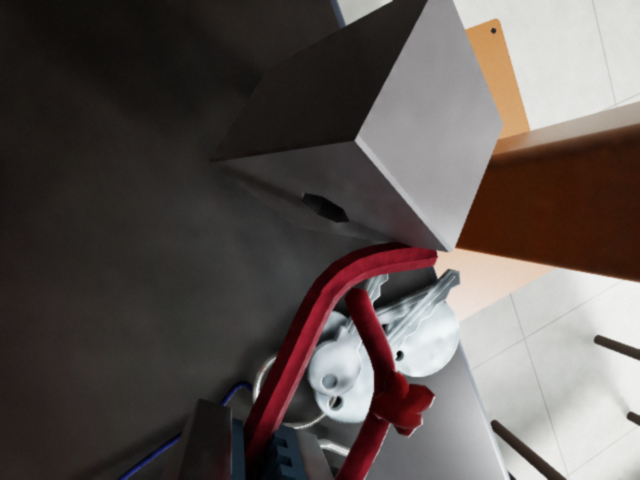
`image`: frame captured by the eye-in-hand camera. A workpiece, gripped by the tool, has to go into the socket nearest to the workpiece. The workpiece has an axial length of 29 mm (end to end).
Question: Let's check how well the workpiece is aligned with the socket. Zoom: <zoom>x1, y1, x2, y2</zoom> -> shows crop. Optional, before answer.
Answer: <zoom>170, 150, 480, 460</zoom>
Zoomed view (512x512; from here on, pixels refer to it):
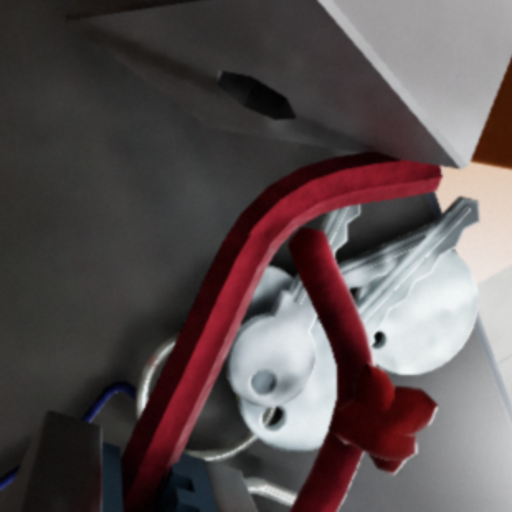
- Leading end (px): [263, 214]
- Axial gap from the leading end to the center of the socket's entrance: 11.7 mm
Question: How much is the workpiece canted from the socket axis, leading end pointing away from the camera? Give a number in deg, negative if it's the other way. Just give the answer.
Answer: -5
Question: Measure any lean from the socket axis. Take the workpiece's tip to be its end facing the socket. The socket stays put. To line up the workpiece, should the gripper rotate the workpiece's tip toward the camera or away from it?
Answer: Rotate the tip 5° away from the camera.
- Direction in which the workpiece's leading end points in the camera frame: [0.43, -0.89, 0.14]
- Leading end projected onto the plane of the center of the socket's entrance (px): [308, 121]
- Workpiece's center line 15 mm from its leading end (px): [200, 346]
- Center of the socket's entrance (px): [255, 97]
